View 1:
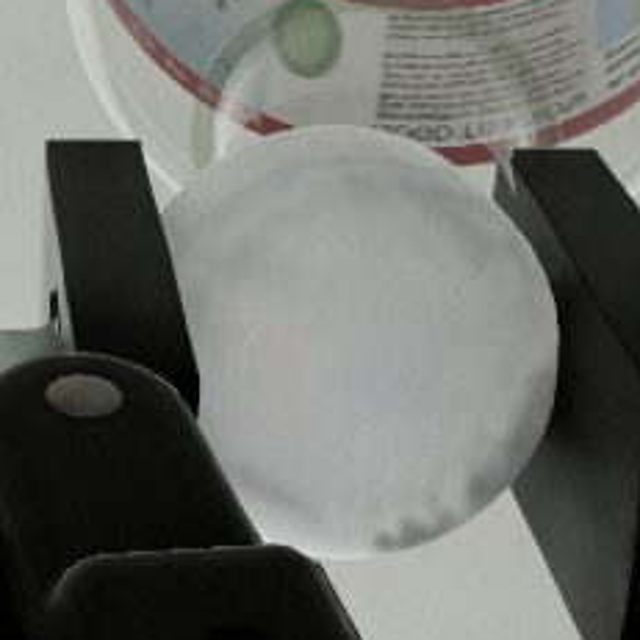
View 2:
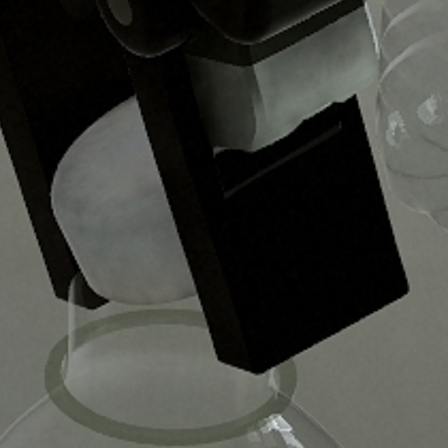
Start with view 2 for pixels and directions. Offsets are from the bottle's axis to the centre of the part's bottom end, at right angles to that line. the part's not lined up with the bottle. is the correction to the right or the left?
to the left
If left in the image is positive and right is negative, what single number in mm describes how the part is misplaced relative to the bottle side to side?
-3.4 mm
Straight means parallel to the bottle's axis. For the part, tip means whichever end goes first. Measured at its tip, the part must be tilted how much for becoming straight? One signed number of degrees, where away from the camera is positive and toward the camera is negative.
-2°
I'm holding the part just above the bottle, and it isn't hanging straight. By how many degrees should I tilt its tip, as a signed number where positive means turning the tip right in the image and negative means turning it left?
-26°
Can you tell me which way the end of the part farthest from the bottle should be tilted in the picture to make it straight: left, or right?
Right
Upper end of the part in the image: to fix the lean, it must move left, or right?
right
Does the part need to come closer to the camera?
Yes.
